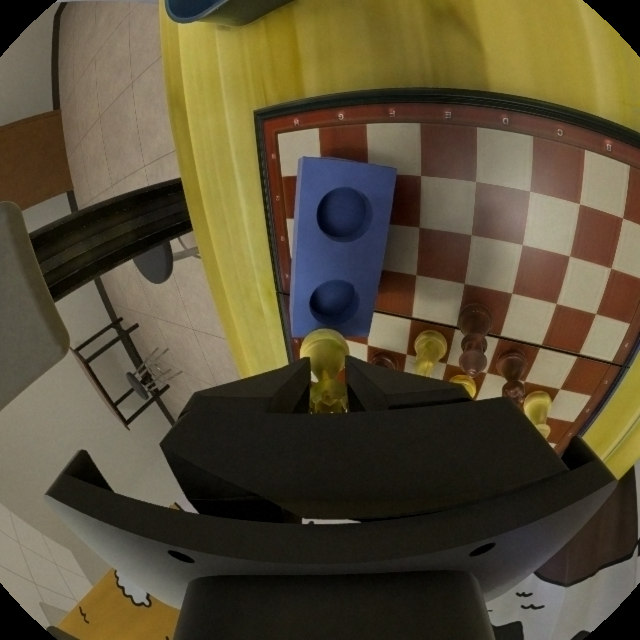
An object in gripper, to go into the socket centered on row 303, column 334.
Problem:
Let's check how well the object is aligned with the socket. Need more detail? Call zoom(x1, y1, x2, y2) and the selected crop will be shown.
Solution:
zoom(210, 250, 430, 470)
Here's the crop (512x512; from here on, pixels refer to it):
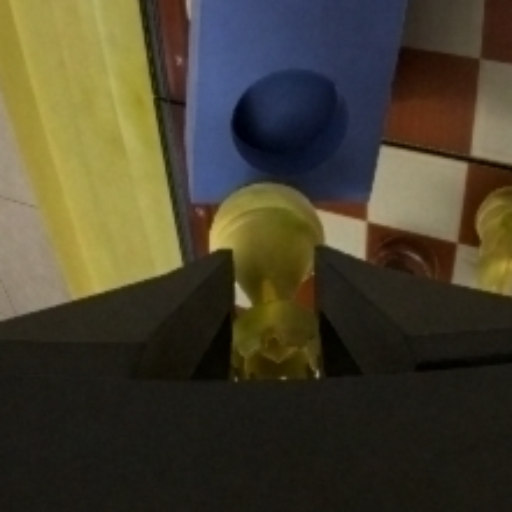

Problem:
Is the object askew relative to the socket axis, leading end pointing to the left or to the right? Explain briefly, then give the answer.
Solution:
Leading end at (265, 223)
30 mm back along its center line: (274, 319)
If it were straight, that would be at (289, 313)
The difference has a component of 16.5 px to the left
At about 5.25 px/mm, that's 16.5 / 5.25 = 3.1 mm
Its tail end leans asin(3.1 / 30) = 6° that way, so its leading end points to the right
Answer: right

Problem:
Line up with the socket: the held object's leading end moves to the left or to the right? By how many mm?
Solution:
right, 12.7 mm

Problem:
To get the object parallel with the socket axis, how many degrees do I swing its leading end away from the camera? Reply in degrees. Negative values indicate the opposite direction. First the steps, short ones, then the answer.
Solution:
If it were straight, the object would be seen about 36° from end-on
It's seen about 38° from end-on
Its tail end leans 38 - 36 = 2° further from the camera, so its leading end points nearer to the camera
Answer: 2

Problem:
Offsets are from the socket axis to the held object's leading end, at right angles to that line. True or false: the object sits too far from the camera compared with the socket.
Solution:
True

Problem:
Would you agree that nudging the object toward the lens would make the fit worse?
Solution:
No
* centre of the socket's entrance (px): (290, 124)
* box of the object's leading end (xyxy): [213, 180, 317, 262]
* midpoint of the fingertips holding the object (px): (274, 276)
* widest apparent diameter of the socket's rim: 119 px
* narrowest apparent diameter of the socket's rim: 104 px
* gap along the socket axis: 17.0 mm
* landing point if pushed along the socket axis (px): (255, 184)
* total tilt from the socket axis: 6°
